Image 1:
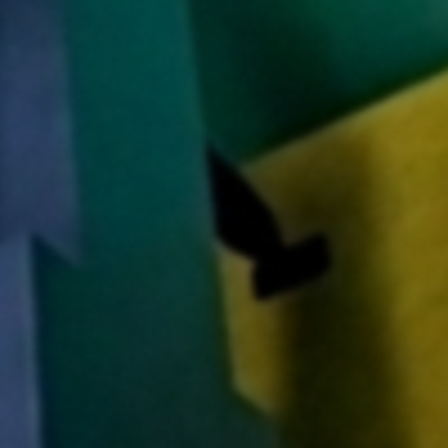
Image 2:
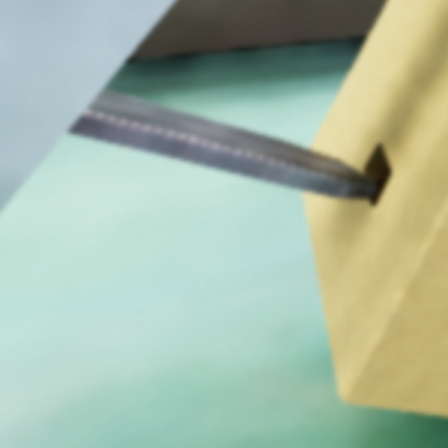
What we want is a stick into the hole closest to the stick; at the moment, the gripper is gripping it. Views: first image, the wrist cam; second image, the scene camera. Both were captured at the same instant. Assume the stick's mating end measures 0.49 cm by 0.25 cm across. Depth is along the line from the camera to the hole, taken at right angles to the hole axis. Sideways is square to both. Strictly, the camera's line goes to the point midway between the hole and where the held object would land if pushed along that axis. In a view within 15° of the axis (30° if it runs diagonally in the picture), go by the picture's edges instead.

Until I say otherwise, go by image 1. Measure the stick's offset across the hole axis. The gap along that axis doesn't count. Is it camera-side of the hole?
No.

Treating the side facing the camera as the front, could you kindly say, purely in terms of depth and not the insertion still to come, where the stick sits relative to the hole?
Behind it

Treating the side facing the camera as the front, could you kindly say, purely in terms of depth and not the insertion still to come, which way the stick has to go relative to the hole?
Toward the front
